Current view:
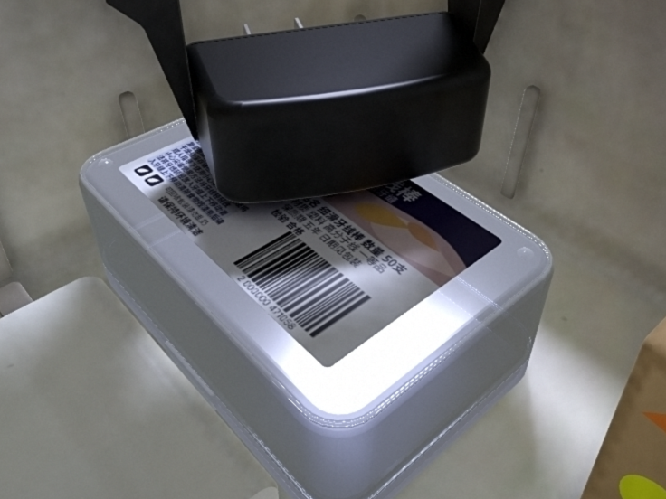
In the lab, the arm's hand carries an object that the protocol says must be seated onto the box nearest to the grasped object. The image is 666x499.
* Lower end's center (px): [342, 150]
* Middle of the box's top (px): [300, 204]
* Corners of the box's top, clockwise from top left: [63, 161], [282, 72], [572, 253], [334, 445]
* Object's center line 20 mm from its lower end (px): [342, 70]
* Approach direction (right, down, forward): [-0.02, 0.80, 0.60]
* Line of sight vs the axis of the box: 50°
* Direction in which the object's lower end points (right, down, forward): [-0.02, 0.79, 0.61]
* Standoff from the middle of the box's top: 2.3 mm
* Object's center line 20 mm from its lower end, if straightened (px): [342, 70]
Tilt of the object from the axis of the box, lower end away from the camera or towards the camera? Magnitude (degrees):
Away, 1°
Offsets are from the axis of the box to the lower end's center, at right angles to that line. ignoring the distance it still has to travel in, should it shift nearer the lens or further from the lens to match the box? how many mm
nearer the lens, 15.4 mm
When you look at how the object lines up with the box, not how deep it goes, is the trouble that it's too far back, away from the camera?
Yes
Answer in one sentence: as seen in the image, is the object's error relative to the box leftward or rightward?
Its error is rightward.
